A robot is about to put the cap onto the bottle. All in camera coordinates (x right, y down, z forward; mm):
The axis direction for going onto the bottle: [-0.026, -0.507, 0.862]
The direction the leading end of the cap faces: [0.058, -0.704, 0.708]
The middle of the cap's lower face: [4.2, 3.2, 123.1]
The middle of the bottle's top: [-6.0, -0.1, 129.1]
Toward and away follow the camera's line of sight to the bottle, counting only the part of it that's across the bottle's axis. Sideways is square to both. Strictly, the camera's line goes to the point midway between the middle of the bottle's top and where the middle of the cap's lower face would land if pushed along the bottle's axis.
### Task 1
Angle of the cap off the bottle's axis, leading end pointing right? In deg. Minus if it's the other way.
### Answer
5
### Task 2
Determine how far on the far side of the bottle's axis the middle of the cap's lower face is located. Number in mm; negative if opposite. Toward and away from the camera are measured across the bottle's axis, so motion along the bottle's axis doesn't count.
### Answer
0.0
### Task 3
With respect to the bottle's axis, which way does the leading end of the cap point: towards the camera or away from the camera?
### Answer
Towards
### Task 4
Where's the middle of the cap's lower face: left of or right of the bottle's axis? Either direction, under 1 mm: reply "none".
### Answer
Right
